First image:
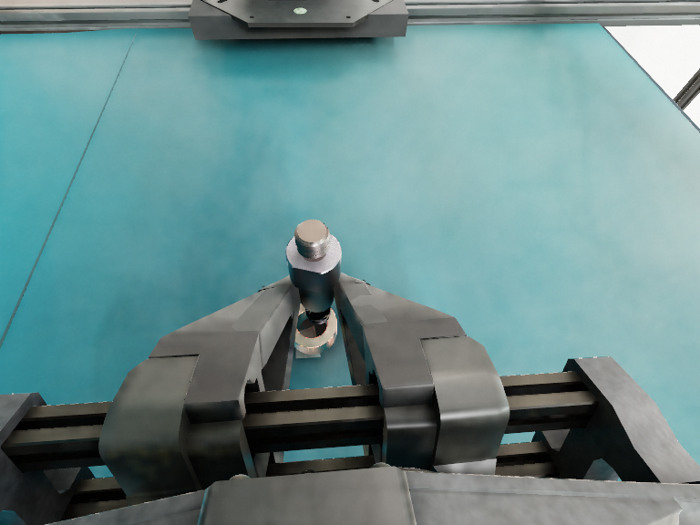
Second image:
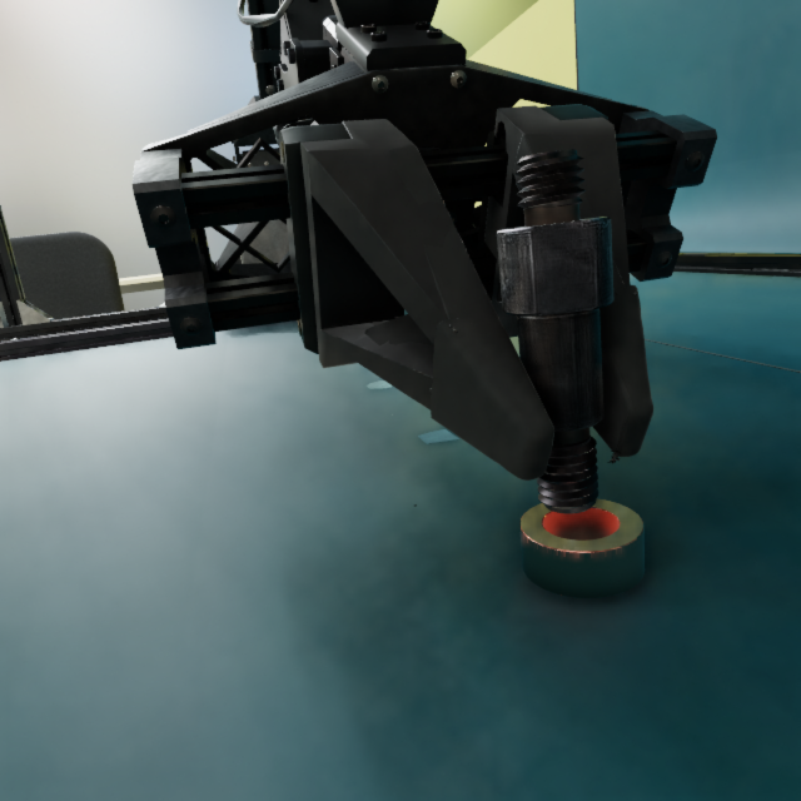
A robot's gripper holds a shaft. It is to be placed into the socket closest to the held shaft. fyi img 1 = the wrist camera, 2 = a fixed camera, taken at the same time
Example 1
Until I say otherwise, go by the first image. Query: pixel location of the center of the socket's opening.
(312,323)
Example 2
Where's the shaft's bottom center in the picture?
(318,314)
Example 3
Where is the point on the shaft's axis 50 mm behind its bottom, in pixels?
(314,258)
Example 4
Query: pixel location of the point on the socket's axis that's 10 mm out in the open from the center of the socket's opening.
(310,315)
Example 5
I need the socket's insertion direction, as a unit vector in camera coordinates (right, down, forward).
[-0.03, 0.53, 0.84]
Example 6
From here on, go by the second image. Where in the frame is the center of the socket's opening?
(580,522)
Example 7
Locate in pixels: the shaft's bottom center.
(567,502)
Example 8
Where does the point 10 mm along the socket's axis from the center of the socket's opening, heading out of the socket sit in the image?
(578,477)
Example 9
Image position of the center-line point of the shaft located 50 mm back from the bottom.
(552,251)
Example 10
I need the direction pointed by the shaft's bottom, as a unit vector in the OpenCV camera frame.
[0.12, 0.96, 0.26]
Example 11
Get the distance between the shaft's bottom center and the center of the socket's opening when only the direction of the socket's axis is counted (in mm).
6.0 mm
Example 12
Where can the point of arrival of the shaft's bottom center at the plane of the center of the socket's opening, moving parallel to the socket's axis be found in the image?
(568,529)
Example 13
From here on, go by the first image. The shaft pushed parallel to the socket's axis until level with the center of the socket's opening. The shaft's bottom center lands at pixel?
(319,319)
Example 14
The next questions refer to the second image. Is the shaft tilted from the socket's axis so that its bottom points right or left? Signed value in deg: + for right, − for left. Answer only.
1
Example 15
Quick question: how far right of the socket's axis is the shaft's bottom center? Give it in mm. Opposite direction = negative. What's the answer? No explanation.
-2.4
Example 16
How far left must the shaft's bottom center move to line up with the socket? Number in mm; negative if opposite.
-2.4
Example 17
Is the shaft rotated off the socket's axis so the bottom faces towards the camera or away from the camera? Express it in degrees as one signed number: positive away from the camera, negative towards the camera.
0
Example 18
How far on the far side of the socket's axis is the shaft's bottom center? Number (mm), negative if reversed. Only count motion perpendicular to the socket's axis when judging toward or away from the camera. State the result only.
-3.4
